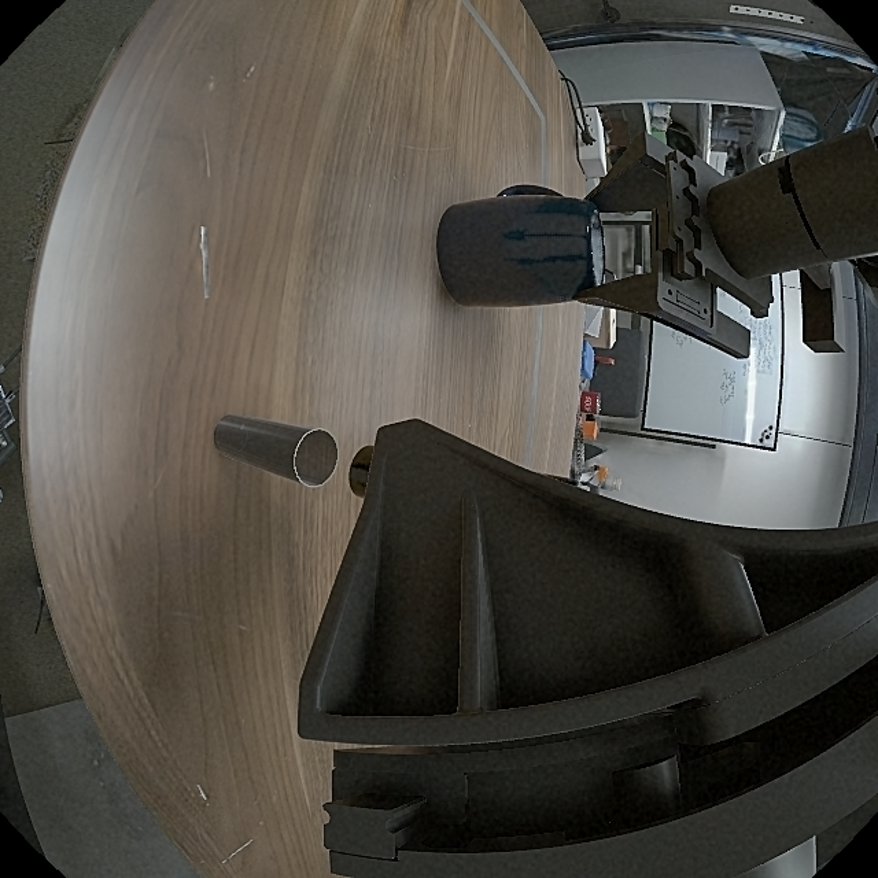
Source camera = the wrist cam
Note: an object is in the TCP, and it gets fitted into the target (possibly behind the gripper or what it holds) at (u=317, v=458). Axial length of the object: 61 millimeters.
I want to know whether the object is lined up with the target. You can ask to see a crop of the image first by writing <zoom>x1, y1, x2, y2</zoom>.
<zoom>280, 380, 420, 520</zoom>
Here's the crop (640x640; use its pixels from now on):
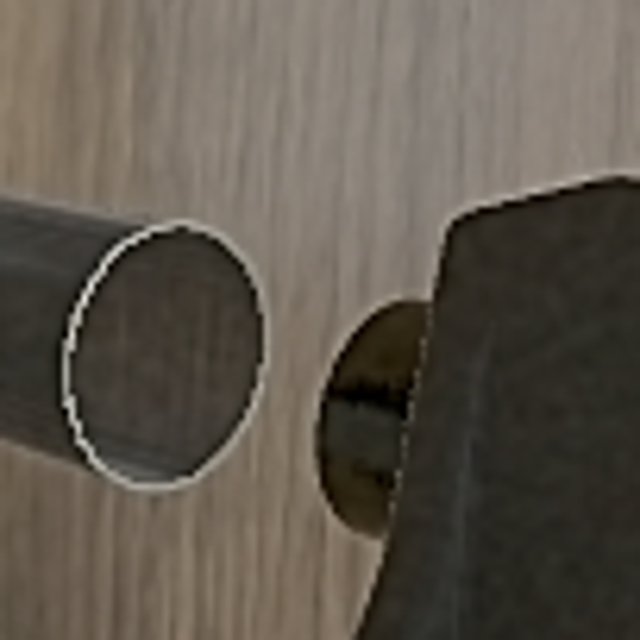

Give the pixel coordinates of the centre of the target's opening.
(172, 358)

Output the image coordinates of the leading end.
(391, 417)

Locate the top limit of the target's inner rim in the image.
(204, 232)

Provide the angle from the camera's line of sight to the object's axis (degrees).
53.0

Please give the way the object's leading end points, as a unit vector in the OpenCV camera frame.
[-0.87, -0.15, 0.46]

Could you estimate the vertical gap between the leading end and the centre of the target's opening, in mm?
17

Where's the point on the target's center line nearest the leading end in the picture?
(351, 403)

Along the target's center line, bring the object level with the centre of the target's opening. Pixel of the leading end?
(213, 372)

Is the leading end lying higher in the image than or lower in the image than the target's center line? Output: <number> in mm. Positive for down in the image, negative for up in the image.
0

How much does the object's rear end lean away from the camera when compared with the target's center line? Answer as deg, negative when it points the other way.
3.4

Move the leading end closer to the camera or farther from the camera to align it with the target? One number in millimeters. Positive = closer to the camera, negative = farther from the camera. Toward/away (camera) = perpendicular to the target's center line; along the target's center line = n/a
4

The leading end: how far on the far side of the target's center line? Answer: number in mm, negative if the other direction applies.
4
